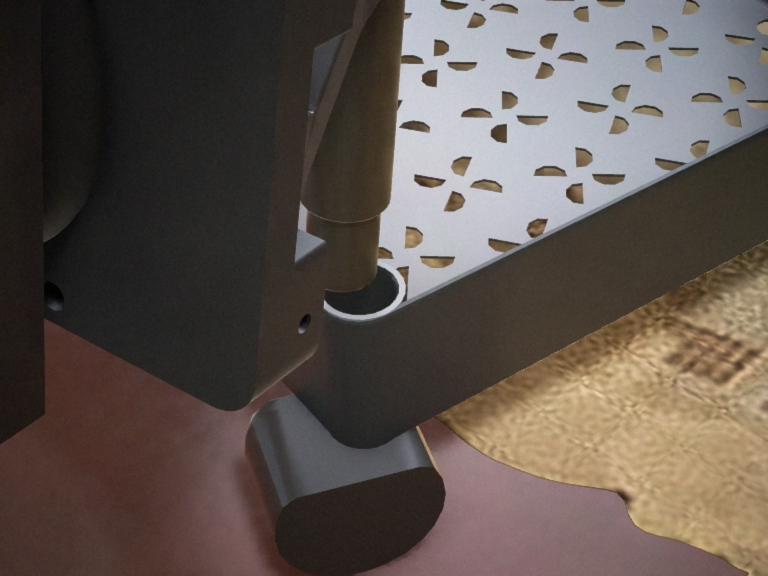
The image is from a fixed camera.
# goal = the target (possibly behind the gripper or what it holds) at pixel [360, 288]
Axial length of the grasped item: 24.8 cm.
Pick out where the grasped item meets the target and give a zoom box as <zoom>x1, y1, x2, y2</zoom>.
<zoom>220, 100, 550, 430</zoom>
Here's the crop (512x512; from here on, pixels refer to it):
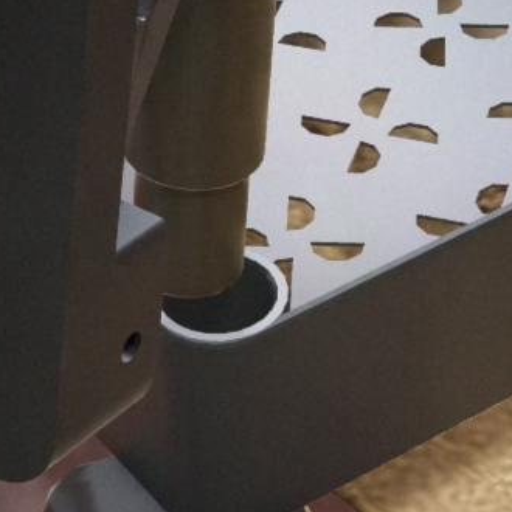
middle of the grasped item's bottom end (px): [187, 266]
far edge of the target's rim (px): [216, 254]
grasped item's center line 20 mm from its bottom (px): [194, 129]
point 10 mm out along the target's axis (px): [215, 230]
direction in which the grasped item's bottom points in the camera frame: [-0.06, 0.79, 0.61]
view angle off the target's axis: 48°
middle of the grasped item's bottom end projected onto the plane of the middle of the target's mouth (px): [188, 285]
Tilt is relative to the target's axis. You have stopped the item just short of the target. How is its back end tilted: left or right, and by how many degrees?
Right, 4°
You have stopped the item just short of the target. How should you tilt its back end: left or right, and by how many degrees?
Left, 4°
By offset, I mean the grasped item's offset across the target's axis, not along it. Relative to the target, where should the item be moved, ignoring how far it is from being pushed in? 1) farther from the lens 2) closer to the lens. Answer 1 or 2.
2
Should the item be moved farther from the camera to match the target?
No
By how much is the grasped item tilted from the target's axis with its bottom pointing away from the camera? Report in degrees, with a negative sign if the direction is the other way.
-4
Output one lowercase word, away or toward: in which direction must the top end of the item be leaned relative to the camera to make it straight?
toward
